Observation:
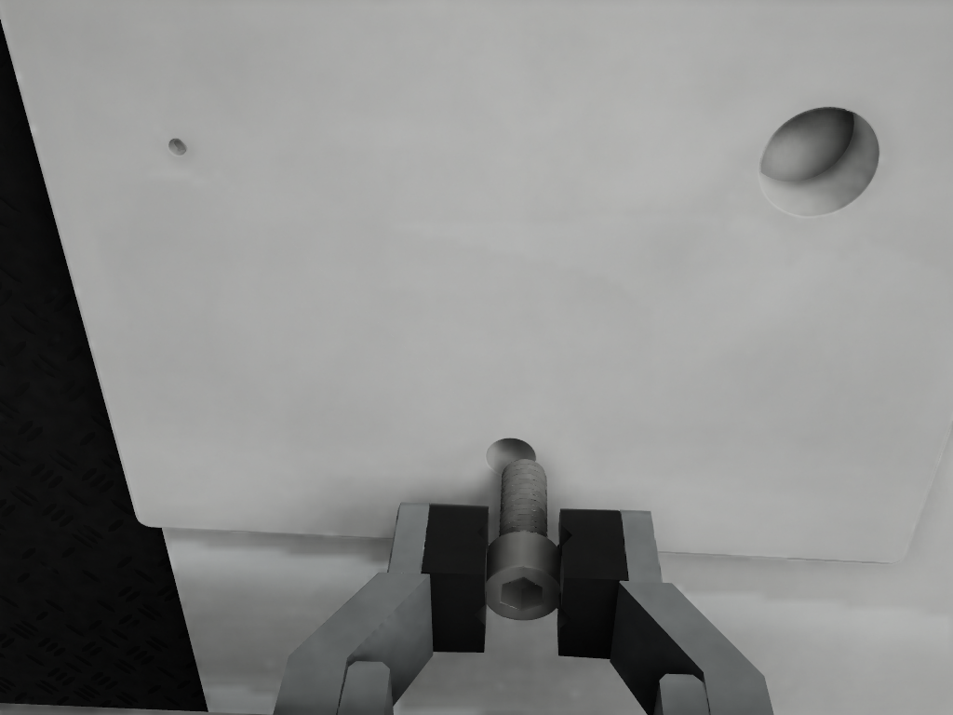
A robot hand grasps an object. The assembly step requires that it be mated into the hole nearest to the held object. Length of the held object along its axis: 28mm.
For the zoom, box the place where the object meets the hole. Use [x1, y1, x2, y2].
[430, 400, 630, 600]
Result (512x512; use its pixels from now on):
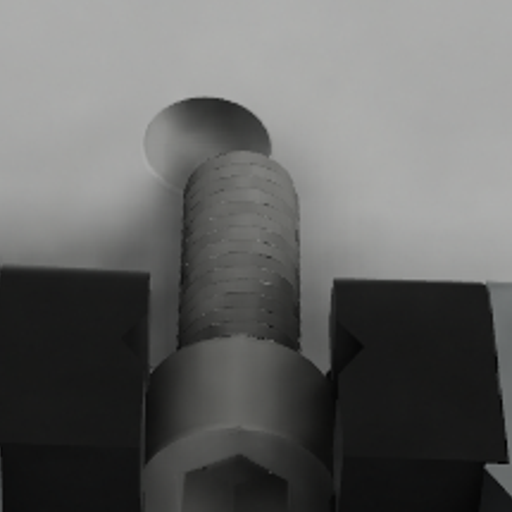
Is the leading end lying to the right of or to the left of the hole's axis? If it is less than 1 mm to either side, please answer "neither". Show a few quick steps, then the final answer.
Leading end at x=241, y=195, hole at x=206, y=148
Gap along the axis ≈ 1.4 mm
Pushed straight in, it lands at x=241, y=182
Its miss has a component of 36.7 px right
Scale that way ≈ 13.83 px/mm
Offset = 36.7 / 13.83 = 2.7 mm
Answer: right
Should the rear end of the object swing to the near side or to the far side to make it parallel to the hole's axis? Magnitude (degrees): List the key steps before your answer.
If it were straight, the object would be seen about 41° from end-on
It's seen about 42° from end-on
Its rear end leans 42 - 41 = 1° to the far side, so its leading end points to the near side
Answer: 1 deg to the near side
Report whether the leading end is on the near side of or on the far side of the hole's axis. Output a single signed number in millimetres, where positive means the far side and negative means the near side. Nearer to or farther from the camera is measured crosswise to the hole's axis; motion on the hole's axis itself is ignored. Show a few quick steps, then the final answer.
Leading end at x=241, y=195, hole at x=206, y=148
Gap along the axis ≈ 1.4 mm
Pushed straight in, it lands at x=241, y=182
Its miss has a component of 32.0 px to the far side
Scale that way ≈ 10.69 px/mm
Offset = 32.0 / 10.69 = 3.0 mm
Answer: 3.0
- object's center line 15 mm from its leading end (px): x=239, y=346
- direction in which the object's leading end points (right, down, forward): [0.05, -0.57, 0.82]
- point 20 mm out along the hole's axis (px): x=195, y=346
